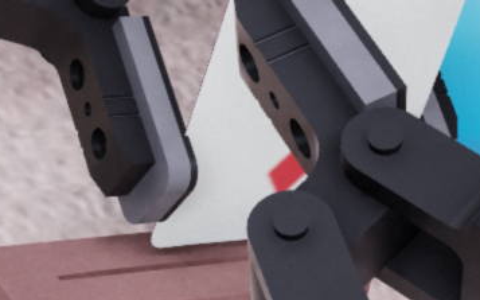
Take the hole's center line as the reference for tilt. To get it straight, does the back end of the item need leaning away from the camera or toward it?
Away from the camera
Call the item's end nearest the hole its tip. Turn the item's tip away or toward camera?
toward
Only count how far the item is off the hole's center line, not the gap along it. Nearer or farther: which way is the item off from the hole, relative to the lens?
Farther
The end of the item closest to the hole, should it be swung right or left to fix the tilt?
It should be swung right.
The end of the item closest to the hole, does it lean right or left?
It leans left.
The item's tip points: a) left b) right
a
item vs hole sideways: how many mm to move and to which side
15.3 mm, left
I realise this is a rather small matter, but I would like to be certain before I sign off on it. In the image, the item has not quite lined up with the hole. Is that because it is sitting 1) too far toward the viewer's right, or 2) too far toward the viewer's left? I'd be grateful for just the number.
1
